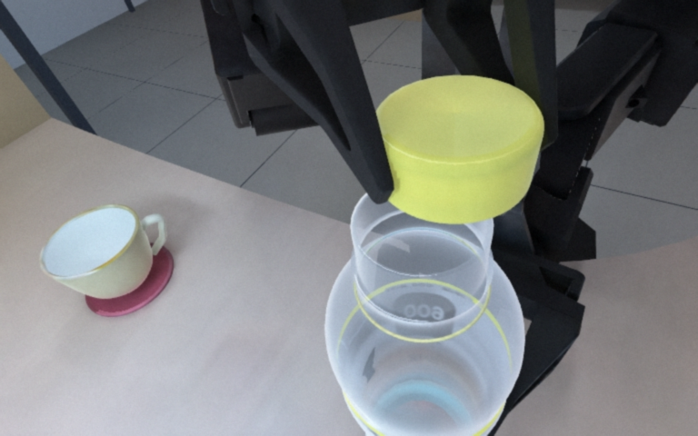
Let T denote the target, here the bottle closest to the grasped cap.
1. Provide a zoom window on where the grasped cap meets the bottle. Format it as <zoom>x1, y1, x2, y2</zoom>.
<zoom>320, 0, 680, 360</zoom>
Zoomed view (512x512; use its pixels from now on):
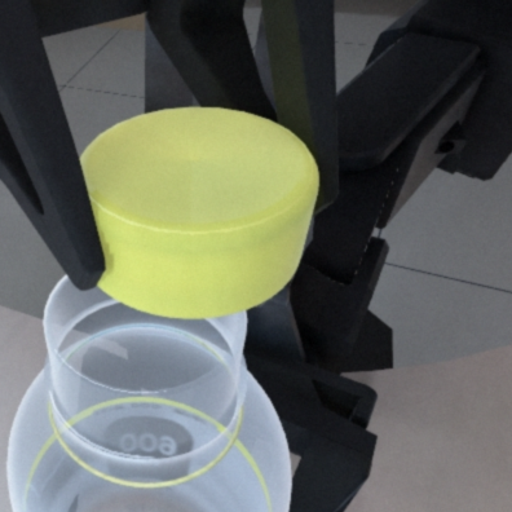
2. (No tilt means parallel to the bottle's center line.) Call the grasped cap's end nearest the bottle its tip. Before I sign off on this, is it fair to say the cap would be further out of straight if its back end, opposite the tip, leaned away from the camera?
Yes
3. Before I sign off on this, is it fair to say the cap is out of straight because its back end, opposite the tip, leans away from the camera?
Yes
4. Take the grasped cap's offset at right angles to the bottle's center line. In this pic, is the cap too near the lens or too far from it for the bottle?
Too far
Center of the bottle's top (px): (142, 312)
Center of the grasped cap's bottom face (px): (185, 242)
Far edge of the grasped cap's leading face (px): (186, 181)
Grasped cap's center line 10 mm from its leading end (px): (188, 200)
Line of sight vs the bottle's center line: 42°
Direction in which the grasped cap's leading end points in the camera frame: [0.12, 0.69, 0.71]
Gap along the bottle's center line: 0.0036 m
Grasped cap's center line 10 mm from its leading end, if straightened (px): (188, 201)
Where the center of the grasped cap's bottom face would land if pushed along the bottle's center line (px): (184, 256)
